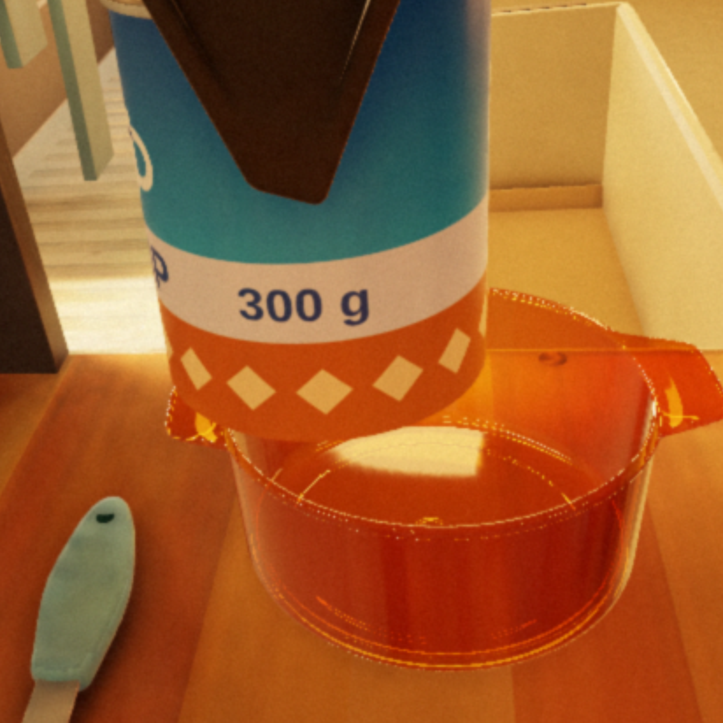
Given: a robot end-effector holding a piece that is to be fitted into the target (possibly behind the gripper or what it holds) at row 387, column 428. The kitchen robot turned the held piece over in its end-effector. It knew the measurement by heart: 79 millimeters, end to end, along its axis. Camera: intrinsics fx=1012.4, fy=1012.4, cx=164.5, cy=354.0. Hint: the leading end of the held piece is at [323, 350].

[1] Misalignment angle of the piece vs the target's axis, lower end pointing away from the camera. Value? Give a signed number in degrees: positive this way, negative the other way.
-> -1
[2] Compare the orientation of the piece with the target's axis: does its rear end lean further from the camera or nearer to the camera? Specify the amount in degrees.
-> further, 1°
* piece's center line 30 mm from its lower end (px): [313, 219]
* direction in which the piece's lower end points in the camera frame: [0.15, 0.85, 0.50]
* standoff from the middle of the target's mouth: 3 mm
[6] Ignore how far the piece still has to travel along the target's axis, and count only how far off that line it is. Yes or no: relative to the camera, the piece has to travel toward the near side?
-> Yes
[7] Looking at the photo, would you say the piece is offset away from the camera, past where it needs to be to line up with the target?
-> Yes
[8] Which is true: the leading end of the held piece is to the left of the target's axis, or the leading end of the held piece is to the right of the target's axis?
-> left
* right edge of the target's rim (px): [648, 377]
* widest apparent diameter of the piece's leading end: 315 px
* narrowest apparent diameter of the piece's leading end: 162 px
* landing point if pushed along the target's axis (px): [324, 360]
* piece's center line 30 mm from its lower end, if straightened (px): [313, 220]
